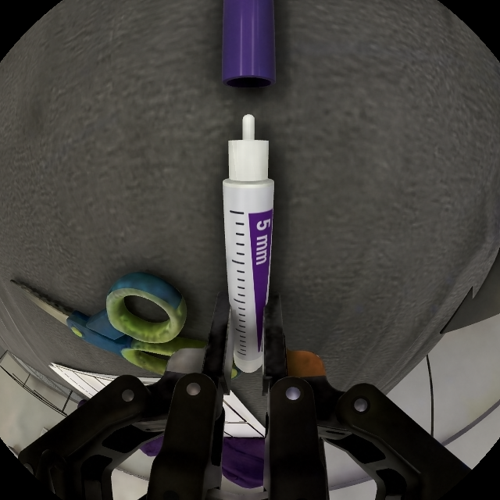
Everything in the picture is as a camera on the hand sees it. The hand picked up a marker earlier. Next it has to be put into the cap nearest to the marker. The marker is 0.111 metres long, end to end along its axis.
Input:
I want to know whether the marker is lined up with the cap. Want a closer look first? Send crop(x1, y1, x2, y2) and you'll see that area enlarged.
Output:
crop(170, 40, 400, 270)
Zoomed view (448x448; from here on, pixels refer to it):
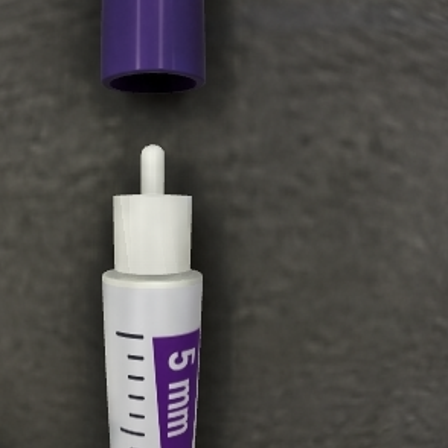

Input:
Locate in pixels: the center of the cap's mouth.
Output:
[153, 83]

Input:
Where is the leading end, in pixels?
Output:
[152, 144]

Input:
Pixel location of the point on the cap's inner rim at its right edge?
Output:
[197, 84]

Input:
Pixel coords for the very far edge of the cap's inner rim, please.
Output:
[153, 92]

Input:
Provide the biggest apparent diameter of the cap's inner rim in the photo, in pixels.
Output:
87 px

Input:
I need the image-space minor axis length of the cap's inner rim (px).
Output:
20 px

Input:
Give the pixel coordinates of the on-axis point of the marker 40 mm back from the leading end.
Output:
[152, 393]

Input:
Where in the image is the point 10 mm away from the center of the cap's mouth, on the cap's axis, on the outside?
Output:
[153, 145]

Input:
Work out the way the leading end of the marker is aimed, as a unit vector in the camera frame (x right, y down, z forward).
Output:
[0.00, -0.88, -0.47]

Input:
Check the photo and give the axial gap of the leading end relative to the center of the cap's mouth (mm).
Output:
10.0 mm

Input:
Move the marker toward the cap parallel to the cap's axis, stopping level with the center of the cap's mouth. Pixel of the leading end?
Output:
[152, 81]

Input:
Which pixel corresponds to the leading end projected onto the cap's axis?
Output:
[153, 145]

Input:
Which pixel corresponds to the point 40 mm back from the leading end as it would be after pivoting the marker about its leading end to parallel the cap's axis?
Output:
[153, 390]

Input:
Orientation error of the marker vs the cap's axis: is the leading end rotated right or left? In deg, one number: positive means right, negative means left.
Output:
0

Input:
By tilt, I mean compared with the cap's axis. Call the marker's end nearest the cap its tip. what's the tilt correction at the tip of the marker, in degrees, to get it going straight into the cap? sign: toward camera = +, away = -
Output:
+2°

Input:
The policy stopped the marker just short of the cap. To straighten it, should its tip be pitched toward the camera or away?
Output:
Its tip should be pitched toward the camera.
